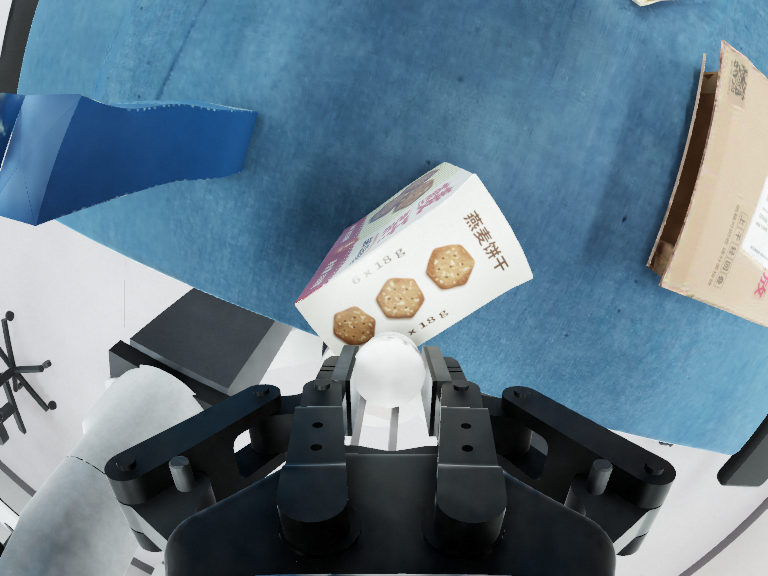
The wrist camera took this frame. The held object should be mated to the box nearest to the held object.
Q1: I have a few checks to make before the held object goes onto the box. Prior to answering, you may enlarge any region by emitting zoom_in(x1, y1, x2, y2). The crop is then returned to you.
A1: zoom_in(310, 210, 550, 450)
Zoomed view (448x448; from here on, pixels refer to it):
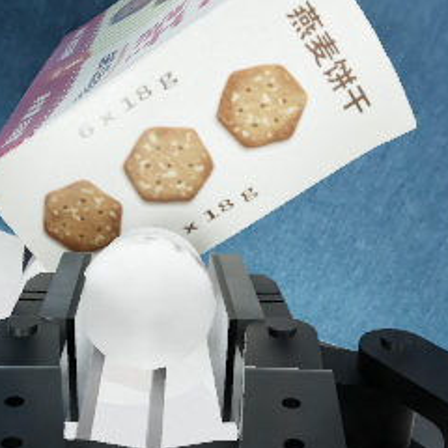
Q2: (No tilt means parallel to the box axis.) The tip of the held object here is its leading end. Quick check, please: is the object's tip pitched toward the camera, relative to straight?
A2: No
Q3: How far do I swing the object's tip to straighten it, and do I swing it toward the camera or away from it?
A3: 19°, toward the camera
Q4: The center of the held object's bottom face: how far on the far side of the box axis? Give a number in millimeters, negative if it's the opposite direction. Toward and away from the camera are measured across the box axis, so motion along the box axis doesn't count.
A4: 20.4
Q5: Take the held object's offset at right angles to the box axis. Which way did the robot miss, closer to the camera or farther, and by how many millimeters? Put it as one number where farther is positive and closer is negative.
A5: +20.4 mm
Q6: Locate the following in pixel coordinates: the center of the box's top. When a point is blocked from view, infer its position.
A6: (143, 183)
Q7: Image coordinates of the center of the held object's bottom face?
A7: (150, 280)
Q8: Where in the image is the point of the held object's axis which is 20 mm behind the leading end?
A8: (146, 304)
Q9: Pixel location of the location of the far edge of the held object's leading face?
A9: (143, 332)
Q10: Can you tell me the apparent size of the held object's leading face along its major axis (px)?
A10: 110 px
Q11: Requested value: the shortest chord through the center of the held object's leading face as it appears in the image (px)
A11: 106 px
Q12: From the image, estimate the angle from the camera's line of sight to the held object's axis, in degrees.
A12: 14 degrees
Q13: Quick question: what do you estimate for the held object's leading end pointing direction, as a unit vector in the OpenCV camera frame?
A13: [0.06, -0.05, 1.00]
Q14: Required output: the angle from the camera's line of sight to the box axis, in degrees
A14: 26 degrees
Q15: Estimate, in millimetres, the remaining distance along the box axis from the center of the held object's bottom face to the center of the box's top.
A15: 8.5 mm
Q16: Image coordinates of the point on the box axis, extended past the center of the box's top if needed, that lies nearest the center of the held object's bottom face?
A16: (140, 200)
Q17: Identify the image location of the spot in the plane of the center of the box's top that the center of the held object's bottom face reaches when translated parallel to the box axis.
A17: (152, 261)
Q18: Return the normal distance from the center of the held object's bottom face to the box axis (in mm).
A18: 20.9 mm
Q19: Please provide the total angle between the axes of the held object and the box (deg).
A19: 19 degrees
